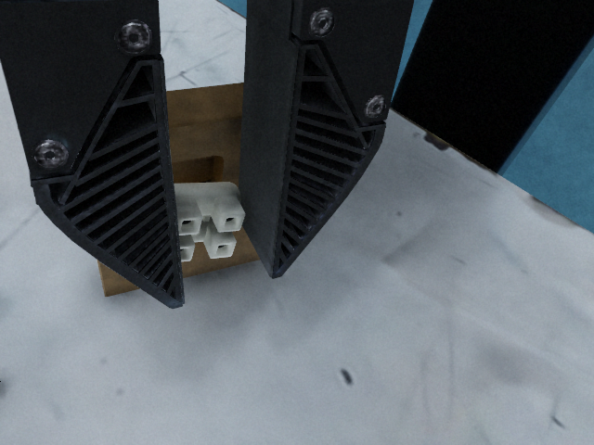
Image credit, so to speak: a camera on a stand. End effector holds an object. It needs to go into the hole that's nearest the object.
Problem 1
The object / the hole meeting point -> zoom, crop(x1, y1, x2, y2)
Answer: crop(100, 100, 270, 270)
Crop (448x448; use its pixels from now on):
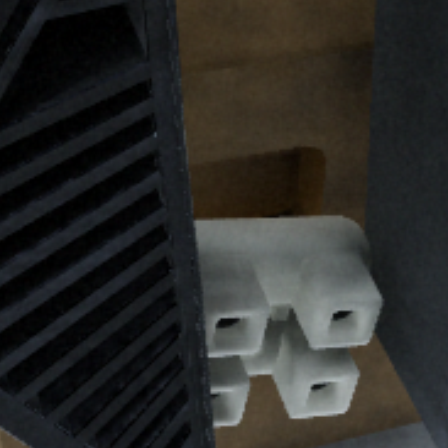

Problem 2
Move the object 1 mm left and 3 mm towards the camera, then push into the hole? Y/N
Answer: No. That move goes the wrong way. Swing the object's tail end 2° left and 7° away from the camera, pivoting on its leading end. Twist it 12° counterclockwise, as seen from its tail end. Shift the object 1 mm left and 3 mm away from the camera. Then push it straight in.

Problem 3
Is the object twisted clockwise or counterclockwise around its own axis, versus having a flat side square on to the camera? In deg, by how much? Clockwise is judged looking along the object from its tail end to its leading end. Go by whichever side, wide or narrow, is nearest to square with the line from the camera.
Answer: clockwise, 27°

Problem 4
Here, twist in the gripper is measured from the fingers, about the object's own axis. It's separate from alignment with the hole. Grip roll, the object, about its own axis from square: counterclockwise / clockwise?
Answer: clockwise
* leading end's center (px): (241, 274)
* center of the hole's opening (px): (214, 223)
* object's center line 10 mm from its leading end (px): (269, 338)
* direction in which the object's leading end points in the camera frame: [-0.41, -0.68, 0.61]
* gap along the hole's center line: 10 mm
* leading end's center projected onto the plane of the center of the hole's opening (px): (216, 204)
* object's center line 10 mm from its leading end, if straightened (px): (268, 346)
